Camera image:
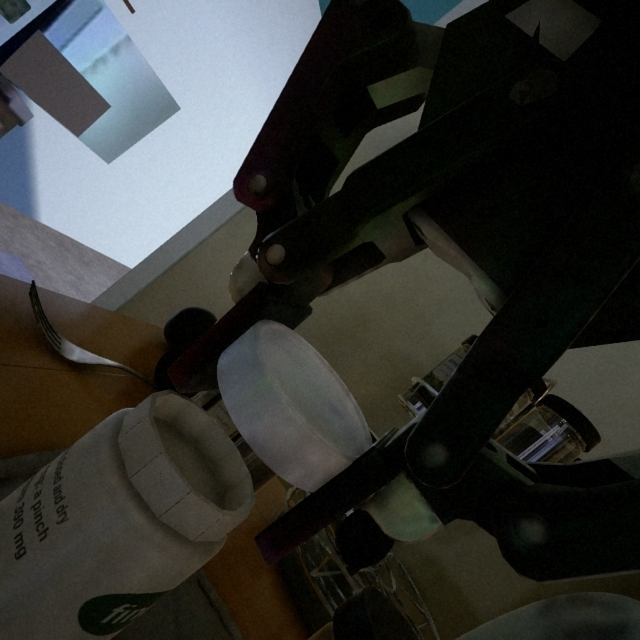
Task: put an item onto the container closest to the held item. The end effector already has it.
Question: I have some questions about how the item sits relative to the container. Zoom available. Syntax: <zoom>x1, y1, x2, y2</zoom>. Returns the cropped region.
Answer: <zoom>60, 280, 420, 640</zoom>
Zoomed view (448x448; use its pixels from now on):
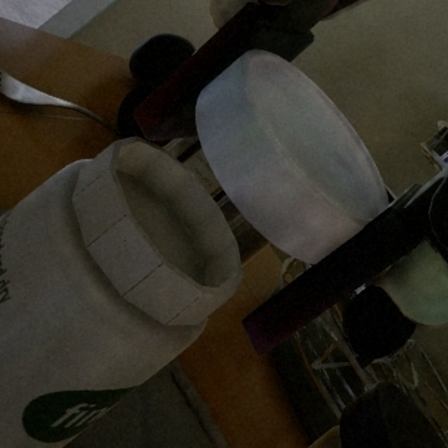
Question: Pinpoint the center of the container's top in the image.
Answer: [181, 210]
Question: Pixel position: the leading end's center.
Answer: [275, 166]
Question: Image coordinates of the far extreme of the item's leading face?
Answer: [303, 140]
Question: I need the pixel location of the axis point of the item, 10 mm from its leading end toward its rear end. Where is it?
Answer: [312, 136]
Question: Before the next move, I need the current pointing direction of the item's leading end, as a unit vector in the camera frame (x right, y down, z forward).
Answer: [-0.74, 0.64, 0.22]
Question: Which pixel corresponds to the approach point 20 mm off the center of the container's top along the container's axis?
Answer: [263, 144]
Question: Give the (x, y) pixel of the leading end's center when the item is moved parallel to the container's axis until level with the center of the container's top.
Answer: [203, 225]
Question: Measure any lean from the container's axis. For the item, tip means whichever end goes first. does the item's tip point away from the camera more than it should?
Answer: yes
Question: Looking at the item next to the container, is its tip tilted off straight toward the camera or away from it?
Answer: Its tip is tilted off away from the camera.
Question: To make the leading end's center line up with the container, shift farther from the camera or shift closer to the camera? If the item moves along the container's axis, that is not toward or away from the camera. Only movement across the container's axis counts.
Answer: Closer
